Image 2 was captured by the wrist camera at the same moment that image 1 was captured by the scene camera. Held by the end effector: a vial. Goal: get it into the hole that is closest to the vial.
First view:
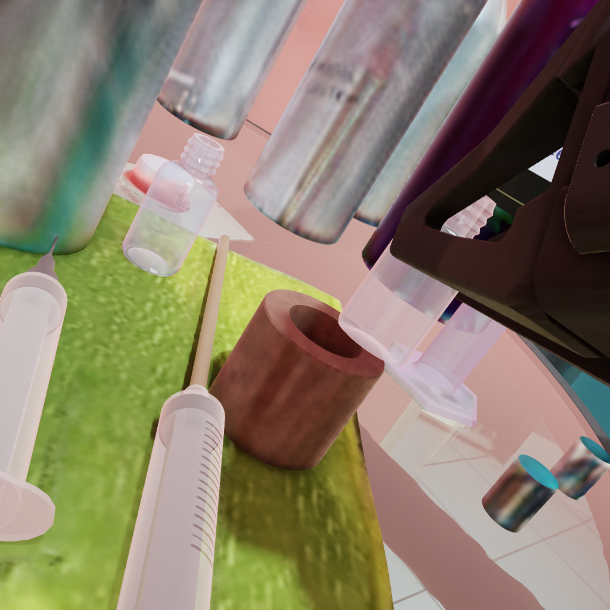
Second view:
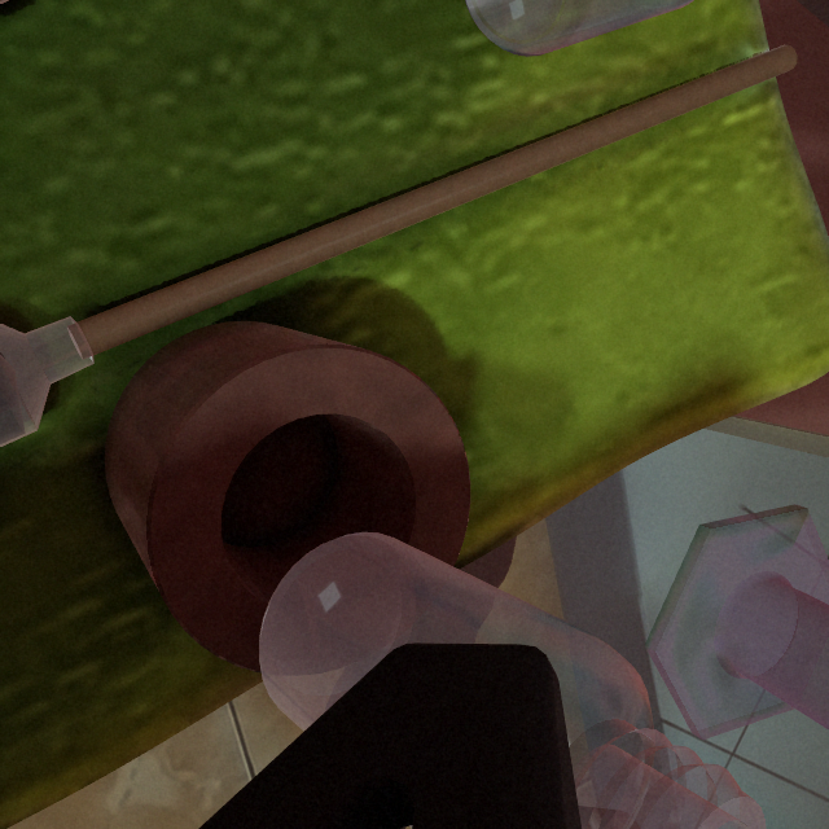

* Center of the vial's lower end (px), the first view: [368, 344]
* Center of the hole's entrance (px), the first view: [326, 330]
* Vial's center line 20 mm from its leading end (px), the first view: [409, 287]
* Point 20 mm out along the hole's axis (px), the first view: [362, 274]
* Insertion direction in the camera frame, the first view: [-0.50, 0.79, 0.36]
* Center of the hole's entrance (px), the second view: [323, 515]
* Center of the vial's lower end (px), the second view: [339, 622]
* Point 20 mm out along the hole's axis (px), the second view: [393, 569]
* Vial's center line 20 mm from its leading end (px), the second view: [445, 693]
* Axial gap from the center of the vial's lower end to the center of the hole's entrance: 4 mm
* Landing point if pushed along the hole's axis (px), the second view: [329, 611]
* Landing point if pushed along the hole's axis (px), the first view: [361, 354]
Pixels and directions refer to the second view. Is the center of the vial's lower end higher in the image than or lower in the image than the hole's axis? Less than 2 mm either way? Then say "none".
Lower
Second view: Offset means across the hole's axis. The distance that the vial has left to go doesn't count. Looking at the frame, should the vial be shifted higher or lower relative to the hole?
Higher
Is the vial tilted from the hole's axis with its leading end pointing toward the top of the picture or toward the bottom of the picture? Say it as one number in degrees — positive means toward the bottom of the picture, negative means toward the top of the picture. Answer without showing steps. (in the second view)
-1.5
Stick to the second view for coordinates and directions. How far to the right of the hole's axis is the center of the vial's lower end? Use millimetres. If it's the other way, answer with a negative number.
1
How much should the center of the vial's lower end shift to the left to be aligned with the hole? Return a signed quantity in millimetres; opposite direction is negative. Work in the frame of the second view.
1
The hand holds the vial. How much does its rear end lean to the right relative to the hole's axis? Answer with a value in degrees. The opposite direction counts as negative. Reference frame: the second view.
10.8
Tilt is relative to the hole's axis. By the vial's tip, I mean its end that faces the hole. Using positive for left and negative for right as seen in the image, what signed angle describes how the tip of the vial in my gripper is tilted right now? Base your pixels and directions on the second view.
10.8°
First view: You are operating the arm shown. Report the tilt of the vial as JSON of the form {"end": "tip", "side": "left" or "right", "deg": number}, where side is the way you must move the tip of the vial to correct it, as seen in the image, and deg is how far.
{"end": "tip", "side": "right", "deg": 1.5}
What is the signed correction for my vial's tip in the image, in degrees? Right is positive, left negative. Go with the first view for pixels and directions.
1.5°
